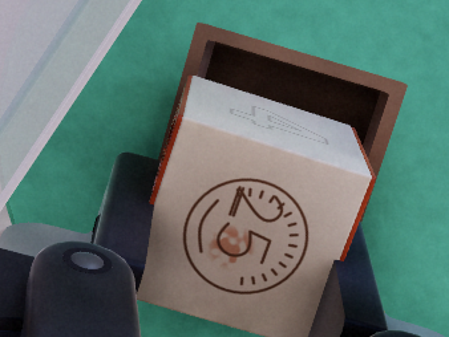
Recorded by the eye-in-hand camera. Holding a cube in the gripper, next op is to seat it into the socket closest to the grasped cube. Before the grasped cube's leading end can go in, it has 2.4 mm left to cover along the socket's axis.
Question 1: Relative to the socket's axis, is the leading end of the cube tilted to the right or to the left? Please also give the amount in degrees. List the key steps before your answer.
Leading end at (245, 177)
20 mm back along its center line: (247, 216)
If it were straight, that would be at (234, 206)
The difference has a component of 13.1 px to the right
At about 6.56 px/mm, that's 13.1 / 6.56 = 2.0 mm
Its rear end leans asin(2.0 / 20) = 6° that way, so its leading end points to the left
=> Left, 6°

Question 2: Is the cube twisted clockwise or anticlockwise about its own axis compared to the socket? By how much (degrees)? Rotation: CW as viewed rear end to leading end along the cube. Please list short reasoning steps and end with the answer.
Across its leading end, its midline runs from (162, 151) to (326, 202)
Matched to the socket, that would run from (161, 154) to (327, 198)
So it's rolled about 3° clockwise
=> Clockwise, 3°

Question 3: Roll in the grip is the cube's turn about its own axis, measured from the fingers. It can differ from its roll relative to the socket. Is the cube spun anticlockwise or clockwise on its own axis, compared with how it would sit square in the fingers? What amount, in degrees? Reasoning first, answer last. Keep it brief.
Across its leading end, its midline runs from (162, 151) to (326, 202)
Square in the fingers, that would run from (161, 152) to (326, 200)
So it's rolled about 1° clockwise
=> Clockwise, 1°

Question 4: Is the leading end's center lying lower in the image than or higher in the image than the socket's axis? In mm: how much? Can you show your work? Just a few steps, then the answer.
Leading end at (245, 177), socket at (272, 151)
Gap along the axis ≈ 2.4 mm
Pushed straight in, it lands at (246, 174)
Its miss has a component of 22.4 px toward the bottom of the picture
Scale that way ≈ 5.66 px/mm
Offset = 22.4 / 5.66 = 4.0 mm
=> Lower, 4.0 mm

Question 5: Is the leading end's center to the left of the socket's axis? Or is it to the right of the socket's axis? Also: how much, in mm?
Left, 4.4 mm

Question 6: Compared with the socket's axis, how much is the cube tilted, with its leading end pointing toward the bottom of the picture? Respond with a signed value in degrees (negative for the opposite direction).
-5
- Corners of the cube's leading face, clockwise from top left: (187, 72), (354, 126), (298, 275), (138, 226)
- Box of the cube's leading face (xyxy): [138, 72, 354, 275]
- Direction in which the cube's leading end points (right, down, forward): [-0.03, -0.30, 0.95]
